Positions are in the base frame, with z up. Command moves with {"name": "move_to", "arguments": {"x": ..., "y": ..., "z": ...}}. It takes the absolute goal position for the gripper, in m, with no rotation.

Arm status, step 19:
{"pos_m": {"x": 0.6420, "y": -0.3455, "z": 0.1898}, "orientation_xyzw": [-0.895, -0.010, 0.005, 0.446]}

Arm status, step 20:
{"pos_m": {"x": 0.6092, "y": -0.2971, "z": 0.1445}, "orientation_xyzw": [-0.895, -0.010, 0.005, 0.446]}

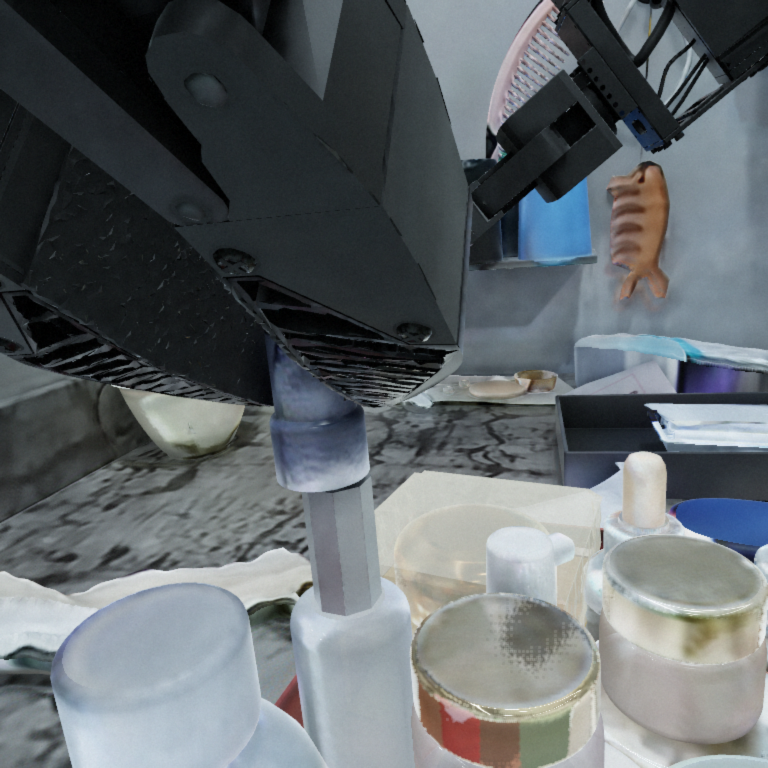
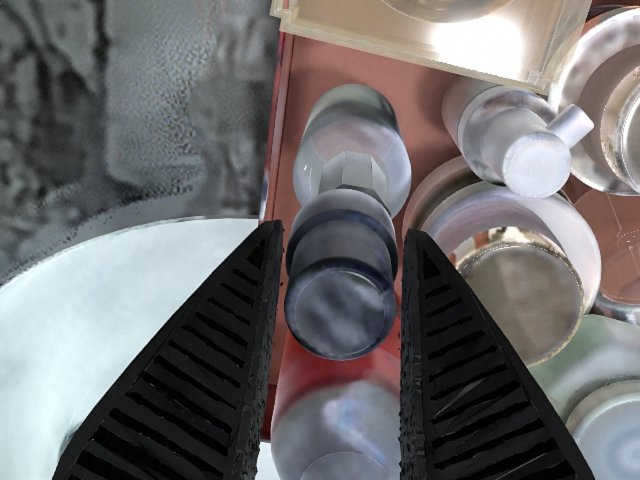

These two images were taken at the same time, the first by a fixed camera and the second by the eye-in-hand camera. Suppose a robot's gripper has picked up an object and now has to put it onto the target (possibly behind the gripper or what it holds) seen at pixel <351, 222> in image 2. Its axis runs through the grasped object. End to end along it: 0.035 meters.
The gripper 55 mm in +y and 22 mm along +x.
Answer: {"name": "move_to", "arguments": {"x": 0.6312, "y": -0.2421, "z": 0.1445}}

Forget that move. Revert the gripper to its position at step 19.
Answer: {"name": "move_to", "arguments": {"x": 0.6420, "y": -0.3455, "z": 0.1898}}
